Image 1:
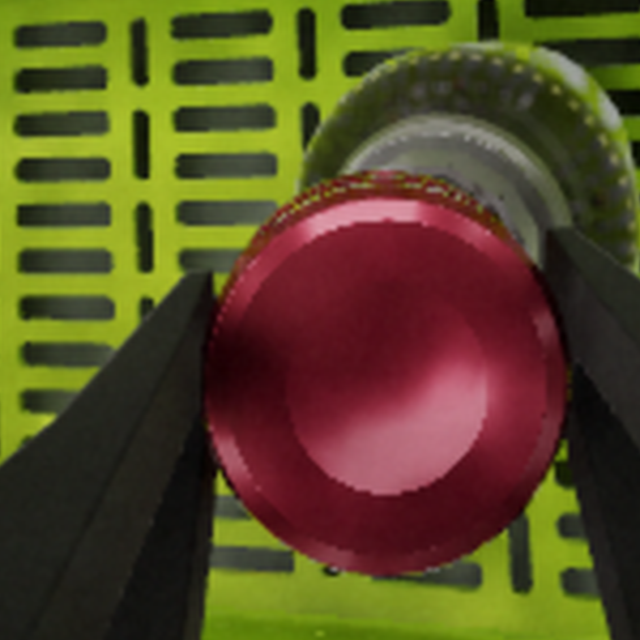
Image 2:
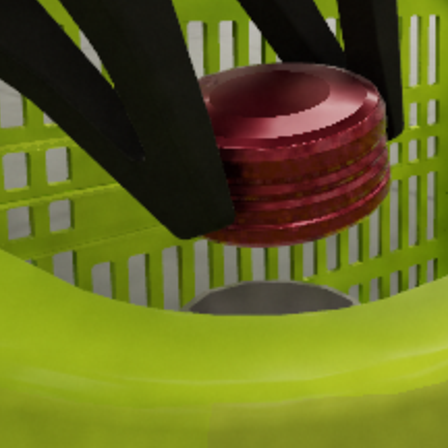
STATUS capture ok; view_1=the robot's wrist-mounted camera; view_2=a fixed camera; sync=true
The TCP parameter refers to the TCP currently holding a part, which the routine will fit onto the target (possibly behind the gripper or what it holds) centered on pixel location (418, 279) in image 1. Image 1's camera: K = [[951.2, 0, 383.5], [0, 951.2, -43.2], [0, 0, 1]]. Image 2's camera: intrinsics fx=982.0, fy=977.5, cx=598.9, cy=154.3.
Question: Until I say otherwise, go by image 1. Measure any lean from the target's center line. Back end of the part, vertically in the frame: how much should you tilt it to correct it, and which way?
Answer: 3°, down

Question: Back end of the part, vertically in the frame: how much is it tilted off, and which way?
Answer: 3°, up

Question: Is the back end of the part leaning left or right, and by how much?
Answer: Right, 15°

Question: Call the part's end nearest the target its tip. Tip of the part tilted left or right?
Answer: Left

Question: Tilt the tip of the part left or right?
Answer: Right
